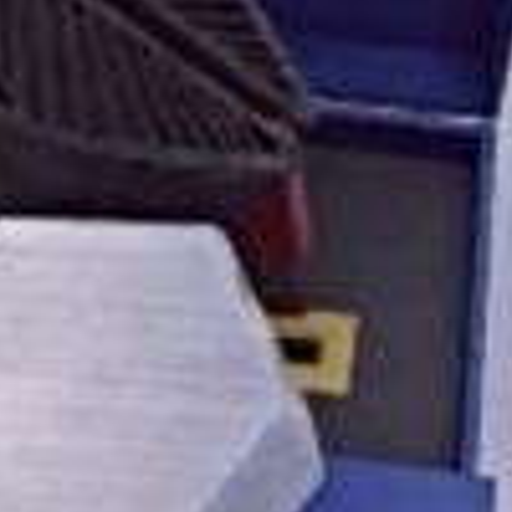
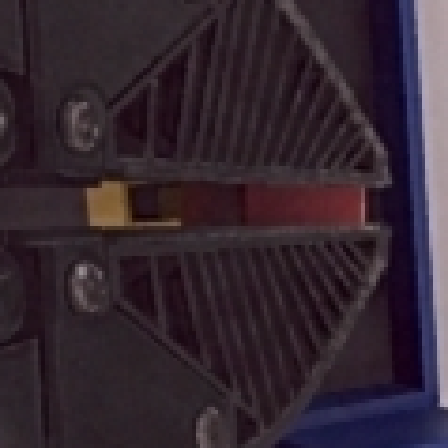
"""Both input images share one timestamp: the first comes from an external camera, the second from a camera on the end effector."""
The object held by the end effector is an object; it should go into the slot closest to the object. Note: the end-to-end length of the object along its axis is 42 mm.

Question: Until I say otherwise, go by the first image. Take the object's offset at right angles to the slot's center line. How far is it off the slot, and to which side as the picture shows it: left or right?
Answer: 1.5 mm to the left
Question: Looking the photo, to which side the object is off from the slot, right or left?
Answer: Left
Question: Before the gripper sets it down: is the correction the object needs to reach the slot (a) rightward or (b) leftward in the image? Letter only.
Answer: a
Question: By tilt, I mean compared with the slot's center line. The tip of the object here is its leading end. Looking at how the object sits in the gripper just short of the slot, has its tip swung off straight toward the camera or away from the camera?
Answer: Its tip has swung 4° toward the camera.
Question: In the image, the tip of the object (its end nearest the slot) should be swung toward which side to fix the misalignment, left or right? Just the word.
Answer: left
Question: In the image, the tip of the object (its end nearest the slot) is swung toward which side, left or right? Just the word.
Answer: right
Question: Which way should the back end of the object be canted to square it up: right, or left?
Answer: It should be canted right.
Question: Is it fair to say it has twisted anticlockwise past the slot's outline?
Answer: No
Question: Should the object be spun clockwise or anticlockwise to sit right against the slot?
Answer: anticlockwise
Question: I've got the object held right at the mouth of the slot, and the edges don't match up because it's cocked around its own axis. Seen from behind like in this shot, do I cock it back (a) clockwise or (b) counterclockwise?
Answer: b
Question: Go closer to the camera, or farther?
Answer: Closer.
